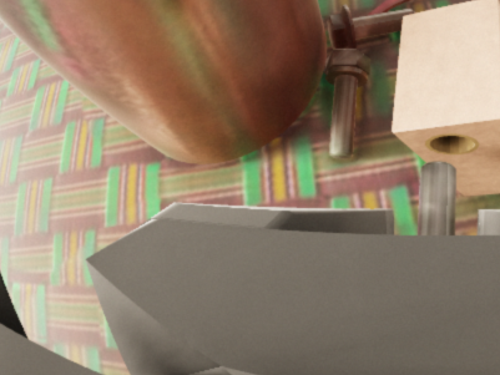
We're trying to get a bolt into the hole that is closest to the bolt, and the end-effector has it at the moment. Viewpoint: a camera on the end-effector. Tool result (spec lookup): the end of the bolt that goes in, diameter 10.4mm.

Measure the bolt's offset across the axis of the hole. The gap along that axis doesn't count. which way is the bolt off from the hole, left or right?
left
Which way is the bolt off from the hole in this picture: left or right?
left
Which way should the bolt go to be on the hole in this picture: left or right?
right
